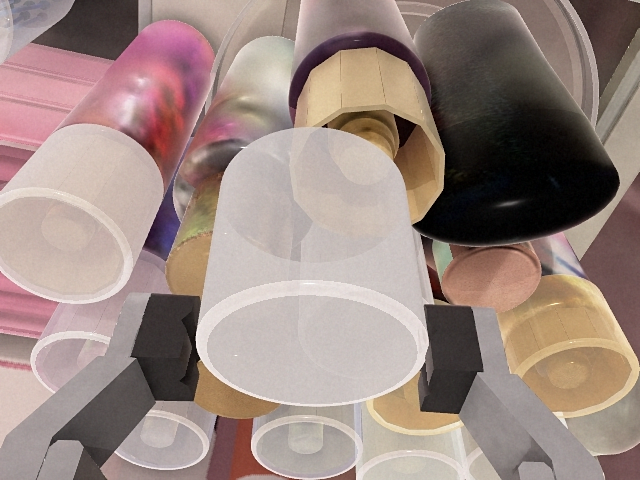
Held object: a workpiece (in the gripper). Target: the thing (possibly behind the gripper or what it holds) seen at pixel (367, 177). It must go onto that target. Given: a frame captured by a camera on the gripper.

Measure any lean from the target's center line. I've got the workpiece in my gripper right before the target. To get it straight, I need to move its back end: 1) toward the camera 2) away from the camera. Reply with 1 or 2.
1
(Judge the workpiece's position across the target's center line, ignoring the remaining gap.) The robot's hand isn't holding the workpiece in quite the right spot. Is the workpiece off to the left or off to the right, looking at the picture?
It's off to the left.
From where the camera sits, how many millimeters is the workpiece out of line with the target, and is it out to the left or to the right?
14.6 mm, to the left
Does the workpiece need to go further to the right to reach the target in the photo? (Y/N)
Y
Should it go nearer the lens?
Yes
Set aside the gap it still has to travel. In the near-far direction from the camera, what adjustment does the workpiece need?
Move it nearer the camera.
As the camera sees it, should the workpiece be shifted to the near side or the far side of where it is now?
the near side
